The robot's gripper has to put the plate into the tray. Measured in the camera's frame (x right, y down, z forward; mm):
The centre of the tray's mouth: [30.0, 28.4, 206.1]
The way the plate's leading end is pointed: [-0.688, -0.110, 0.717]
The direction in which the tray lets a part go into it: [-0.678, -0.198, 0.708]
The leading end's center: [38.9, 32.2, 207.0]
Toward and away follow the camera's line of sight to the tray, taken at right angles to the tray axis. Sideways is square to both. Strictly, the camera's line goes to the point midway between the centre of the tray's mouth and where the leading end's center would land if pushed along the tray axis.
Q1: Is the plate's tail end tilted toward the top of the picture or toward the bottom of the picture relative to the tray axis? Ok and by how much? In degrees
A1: 4.9° up
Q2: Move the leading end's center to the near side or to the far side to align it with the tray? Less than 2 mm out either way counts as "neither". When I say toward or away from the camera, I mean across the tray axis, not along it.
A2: near side
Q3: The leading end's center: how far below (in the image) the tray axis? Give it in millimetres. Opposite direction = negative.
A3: +0.4
